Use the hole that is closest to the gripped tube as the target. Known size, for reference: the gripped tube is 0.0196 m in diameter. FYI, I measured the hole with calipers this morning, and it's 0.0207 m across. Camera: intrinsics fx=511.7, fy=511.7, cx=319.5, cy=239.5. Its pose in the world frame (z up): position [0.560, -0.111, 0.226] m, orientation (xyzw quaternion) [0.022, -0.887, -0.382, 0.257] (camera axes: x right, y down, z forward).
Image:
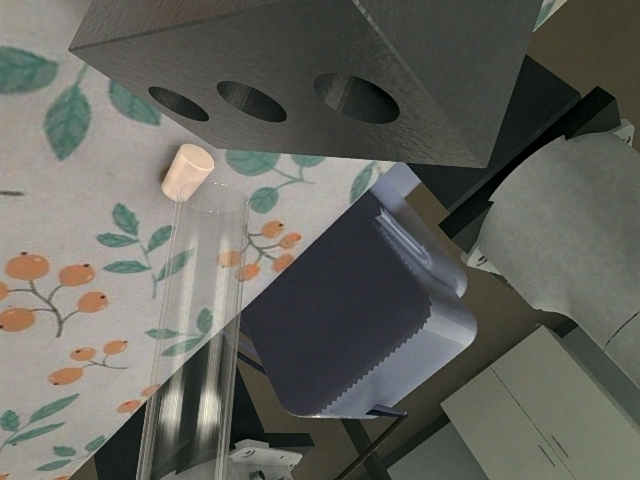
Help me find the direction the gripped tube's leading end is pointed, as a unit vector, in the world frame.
[-0.34, -0.43, -0.84]
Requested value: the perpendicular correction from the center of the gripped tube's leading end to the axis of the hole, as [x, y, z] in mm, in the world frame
[1.2, -2.3, 1.4]
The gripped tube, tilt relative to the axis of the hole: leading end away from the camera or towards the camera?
Away
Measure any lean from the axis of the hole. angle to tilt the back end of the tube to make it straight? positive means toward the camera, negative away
-16°
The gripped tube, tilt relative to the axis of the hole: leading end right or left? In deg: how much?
Left, 15 degrees
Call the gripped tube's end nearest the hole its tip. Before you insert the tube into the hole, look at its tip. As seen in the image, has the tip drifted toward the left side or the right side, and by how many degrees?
The left side, 15 degrees
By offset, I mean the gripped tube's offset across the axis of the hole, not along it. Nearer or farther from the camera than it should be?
farther
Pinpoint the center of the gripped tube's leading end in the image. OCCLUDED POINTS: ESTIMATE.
x=214, y=197
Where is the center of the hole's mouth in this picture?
x=251, y=102
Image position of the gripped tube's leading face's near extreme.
x=218, y=181
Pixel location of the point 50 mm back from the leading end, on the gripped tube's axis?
x=192, y=387
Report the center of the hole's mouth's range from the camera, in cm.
14.7 cm
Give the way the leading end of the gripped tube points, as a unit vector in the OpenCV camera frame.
[0.03, -0.93, 0.36]
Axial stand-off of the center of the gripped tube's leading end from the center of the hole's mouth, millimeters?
28 mm
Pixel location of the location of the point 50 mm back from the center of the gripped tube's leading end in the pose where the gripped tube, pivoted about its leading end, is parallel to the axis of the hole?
x=137, y=373
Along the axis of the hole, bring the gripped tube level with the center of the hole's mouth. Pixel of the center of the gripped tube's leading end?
x=253, y=107
